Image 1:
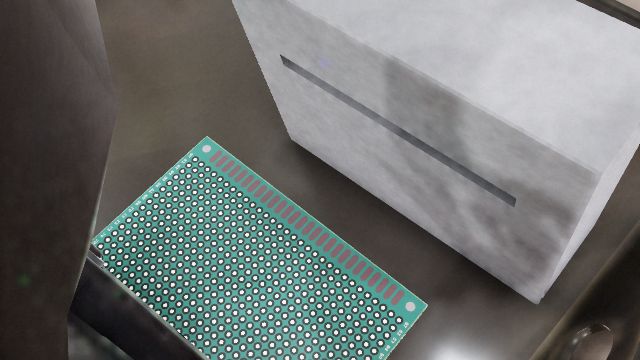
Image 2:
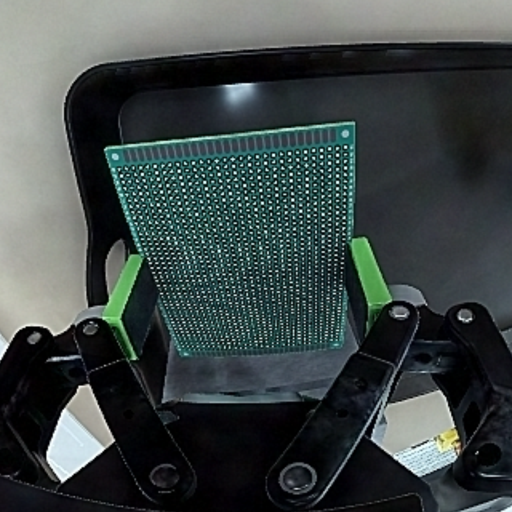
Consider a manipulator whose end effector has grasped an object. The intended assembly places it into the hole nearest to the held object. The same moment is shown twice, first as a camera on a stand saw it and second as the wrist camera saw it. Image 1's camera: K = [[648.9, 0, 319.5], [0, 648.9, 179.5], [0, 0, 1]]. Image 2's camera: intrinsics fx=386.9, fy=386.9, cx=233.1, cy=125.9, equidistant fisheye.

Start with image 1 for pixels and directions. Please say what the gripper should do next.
Tilt the object's back end 2.8° right and 7.7° away from the camera, pivoting on its leading end. Turn it 5.0° counterclockwise, as seen from its back end. Then slide it straight in.

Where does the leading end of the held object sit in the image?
(309, 215)

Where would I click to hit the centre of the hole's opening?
(388, 124)

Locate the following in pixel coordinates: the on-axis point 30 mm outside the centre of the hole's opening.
(322, 201)

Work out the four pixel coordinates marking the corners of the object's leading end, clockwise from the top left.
(207, 135), (427, 304), (427, 306), (207, 138)

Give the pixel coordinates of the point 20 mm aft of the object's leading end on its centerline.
(260, 267)

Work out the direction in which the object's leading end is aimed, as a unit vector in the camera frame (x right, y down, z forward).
[0.65, -0.67, 0.36]

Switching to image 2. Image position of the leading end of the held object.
(260, 354)

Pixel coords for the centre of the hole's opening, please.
(266, 392)

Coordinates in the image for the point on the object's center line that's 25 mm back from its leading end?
(256, 325)

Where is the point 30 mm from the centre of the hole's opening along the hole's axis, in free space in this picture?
(261, 360)

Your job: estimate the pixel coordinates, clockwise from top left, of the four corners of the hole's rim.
(190, 394), (340, 375), (342, 383), (189, 402)

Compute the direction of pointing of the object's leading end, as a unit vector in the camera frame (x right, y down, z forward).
[0.13, 0.91, 0.40]

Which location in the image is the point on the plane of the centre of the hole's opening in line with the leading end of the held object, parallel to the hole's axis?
(266, 392)

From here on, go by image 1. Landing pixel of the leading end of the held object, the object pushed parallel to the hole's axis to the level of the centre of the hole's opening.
(387, 124)
